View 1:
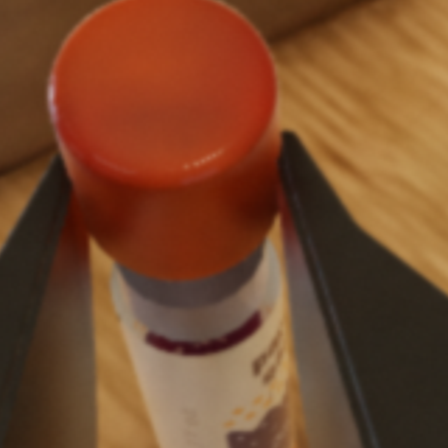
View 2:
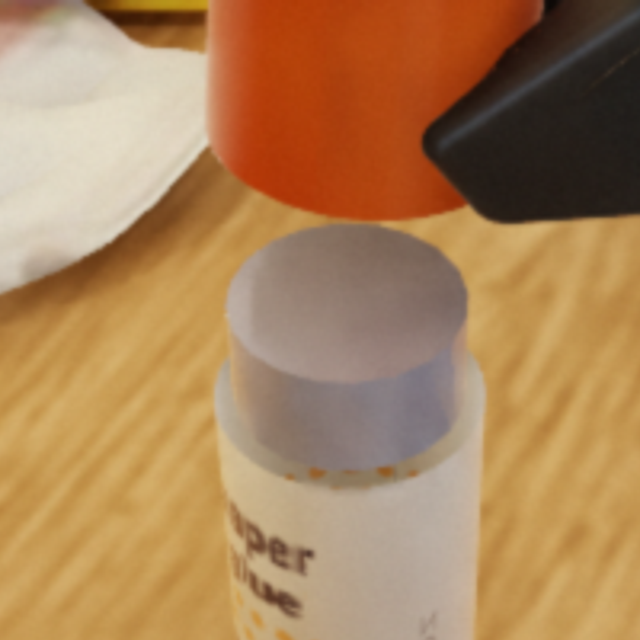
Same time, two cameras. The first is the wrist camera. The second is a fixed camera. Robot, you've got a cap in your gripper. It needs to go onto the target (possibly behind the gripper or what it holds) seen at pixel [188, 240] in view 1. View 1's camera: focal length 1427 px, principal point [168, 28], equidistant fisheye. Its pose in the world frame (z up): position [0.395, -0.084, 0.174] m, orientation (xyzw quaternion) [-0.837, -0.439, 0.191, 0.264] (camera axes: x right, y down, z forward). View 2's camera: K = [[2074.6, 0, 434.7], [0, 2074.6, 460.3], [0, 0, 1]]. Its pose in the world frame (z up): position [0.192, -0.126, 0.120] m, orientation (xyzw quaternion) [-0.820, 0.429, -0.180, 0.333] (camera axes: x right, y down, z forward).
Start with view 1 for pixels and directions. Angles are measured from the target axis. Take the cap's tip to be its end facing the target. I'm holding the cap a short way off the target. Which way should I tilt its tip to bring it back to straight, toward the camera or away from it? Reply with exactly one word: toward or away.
toward
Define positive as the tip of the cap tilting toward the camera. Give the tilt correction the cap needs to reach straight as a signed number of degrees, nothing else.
6
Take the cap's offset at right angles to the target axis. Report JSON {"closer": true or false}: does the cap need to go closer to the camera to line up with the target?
{"closer": false}
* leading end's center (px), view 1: [180, 186]
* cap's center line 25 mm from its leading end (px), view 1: [167, 91]
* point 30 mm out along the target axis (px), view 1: [170, 122]
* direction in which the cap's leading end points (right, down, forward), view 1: [0.06, 0.53, 0.84]
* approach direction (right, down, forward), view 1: [0.09, 0.61, 0.79]
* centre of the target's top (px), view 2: [346, 299]
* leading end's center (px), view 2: [364, 129]
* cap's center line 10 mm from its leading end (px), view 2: [372, 24]
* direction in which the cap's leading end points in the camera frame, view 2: [-0.09, 0.74, 0.67]
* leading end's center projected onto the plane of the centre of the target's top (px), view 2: [367, 292]
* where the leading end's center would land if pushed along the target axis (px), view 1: [190, 252]
